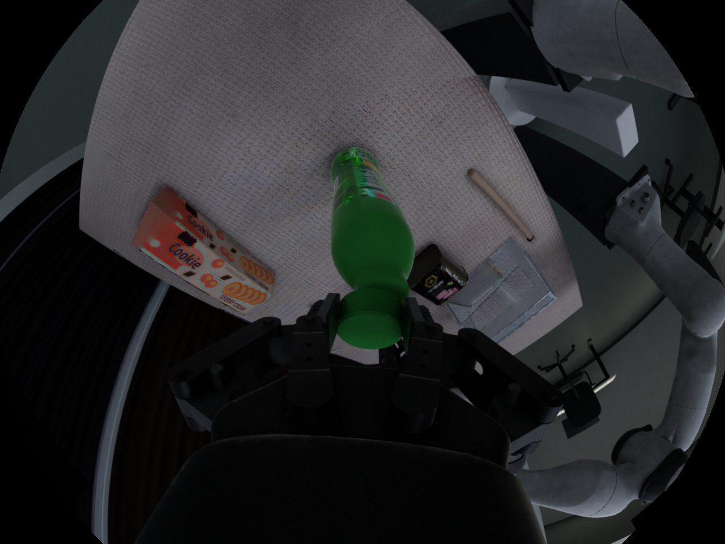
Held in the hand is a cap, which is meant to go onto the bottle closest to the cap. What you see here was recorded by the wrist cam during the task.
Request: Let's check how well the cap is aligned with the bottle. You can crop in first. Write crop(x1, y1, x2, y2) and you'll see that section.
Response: crop(290, 230, 430, 370)
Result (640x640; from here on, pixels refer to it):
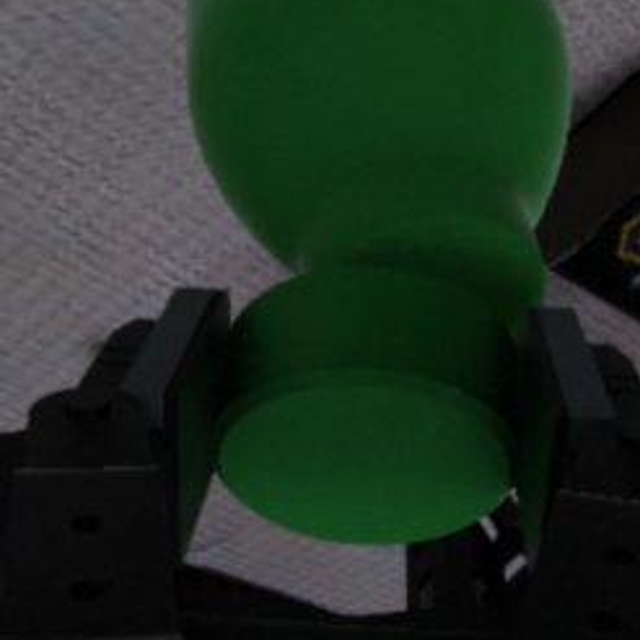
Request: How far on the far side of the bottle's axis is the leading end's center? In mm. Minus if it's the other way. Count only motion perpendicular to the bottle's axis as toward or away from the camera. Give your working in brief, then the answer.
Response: Leading end at (371, 366), bottle at (430, 313)
Gap along the axis ≈ 5.6 mm
Pushed straight on, it lands at (366, 335)
Its miss has a component of 9.8 px further from the camera
Scale that way ≈ 4.71 px/mm
Offset = 9.8 / 4.71 = 2.1 mm
Answer: 2.1
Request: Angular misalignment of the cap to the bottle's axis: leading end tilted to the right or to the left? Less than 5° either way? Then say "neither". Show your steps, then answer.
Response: Leading end at (371, 366)
10 mm back along its center line: (367, 426)
If it were straight, that would be at (380, 424)
The difference has a component of 13.8 px to the left
At about 7.65 px/mm, that's 13.8 / 7.65 = 1.8 mm
Its tail end leans asin(1.8 / 10) = 10° that way, so its leading end points to the right
Answer: right
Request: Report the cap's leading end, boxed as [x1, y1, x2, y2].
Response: [225, 267, 517, 448]
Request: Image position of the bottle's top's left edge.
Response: (312, 336)
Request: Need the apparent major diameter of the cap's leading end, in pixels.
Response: 292
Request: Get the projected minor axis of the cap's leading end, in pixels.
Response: 182
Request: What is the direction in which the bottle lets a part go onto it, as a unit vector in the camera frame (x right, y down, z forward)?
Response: [-0.10, -0.67, 0.74]
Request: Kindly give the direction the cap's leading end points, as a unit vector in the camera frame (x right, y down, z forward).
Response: [0.08, -0.69, 0.72]
